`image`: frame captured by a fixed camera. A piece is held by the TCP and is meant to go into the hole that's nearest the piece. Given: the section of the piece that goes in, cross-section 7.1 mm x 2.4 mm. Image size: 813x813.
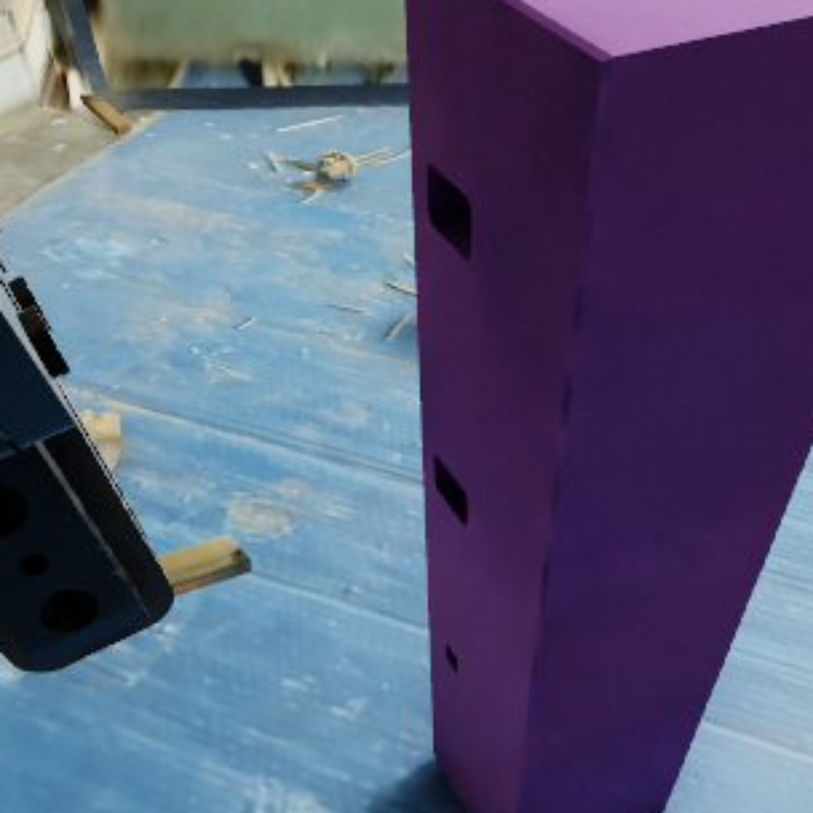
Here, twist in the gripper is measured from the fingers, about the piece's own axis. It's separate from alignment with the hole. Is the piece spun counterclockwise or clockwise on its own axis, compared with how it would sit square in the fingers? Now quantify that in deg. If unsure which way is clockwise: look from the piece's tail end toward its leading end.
Clockwise, 2.4 deg
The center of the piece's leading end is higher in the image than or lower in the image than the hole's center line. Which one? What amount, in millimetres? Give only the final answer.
Higher, 1 mm
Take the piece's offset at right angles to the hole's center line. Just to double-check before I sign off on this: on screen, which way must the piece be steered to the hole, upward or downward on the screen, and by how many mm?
Downward, 1 mm
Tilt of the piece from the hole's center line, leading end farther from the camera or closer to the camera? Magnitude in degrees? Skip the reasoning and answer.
Farther, 5.3 deg
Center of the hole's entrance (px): [450, 490]
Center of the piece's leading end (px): [245, 551]
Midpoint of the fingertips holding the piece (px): [63, 563]
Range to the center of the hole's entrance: 13.7 cm
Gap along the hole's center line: 33 mm
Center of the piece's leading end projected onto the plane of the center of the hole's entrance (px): [443, 485]
